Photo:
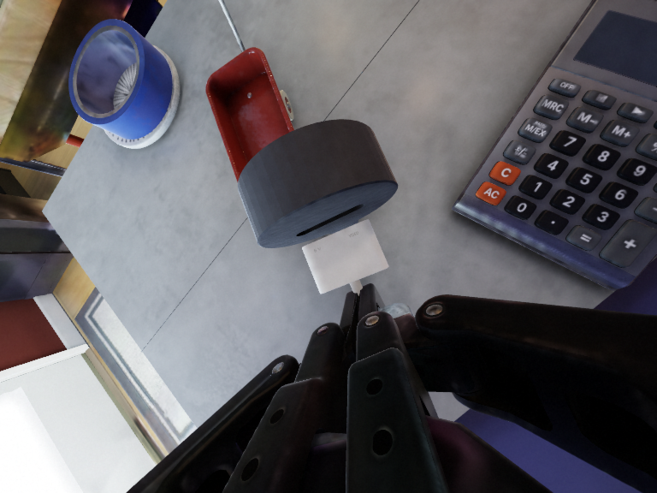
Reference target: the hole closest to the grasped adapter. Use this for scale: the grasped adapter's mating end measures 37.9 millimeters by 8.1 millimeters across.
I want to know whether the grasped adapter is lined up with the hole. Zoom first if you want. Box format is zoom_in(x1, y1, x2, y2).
zoom_in(250, 170, 400, 320)
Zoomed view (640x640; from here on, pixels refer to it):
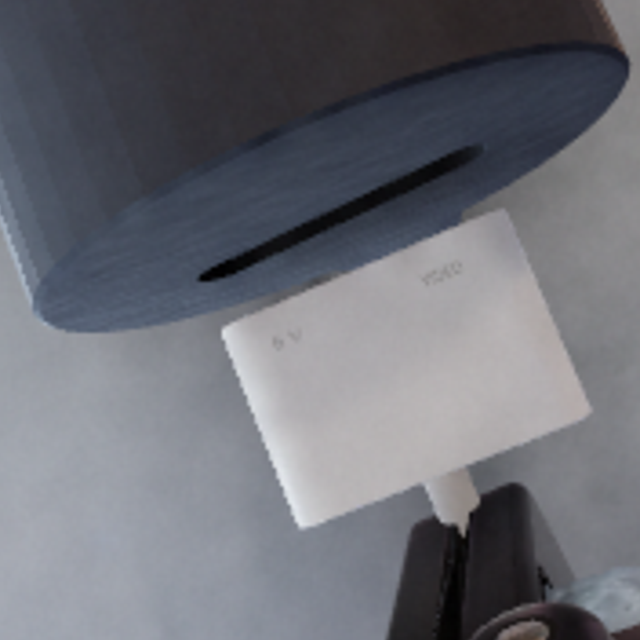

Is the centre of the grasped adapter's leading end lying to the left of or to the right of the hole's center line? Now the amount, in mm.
0 mm

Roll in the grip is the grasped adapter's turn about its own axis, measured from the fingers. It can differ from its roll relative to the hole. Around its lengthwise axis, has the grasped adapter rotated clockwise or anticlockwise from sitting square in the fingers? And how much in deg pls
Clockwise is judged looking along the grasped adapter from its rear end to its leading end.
7.8° clockwise

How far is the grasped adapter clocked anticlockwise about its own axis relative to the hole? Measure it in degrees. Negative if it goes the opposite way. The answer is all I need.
-7.2

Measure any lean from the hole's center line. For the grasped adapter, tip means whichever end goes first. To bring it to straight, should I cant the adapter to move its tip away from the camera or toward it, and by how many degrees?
Tip away from the camera, 1.7°

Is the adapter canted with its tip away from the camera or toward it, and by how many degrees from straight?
Tip toward the camera, 1.7°
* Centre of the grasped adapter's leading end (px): (360, 271)
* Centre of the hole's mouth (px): (337, 216)
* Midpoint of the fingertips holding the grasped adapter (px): (505, 575)
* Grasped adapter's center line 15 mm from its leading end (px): (407, 385)
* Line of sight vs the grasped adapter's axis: 83.2°
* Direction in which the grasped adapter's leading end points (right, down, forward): [-0.38, -0.92, 0.08]
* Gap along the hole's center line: 7 mm
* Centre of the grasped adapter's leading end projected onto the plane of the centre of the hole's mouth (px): (339, 220)
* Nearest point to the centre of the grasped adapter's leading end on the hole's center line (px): (358, 269)
